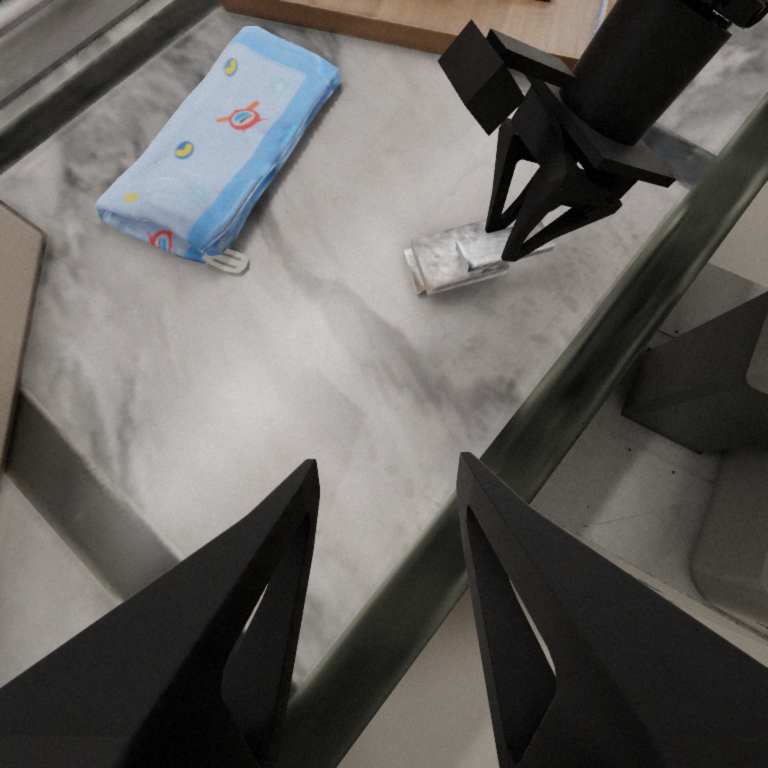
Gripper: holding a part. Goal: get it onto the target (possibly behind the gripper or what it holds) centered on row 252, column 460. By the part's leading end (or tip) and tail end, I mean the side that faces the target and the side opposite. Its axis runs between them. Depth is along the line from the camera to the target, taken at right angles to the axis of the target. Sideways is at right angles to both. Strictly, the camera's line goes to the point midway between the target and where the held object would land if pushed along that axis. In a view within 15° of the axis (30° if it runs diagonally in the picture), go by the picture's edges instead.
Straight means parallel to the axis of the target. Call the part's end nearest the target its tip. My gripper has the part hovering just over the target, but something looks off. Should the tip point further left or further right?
Further left.
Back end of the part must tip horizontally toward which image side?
Right
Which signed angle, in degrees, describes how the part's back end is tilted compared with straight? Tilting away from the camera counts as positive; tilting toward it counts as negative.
+8°
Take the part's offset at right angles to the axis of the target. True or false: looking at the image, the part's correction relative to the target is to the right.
False
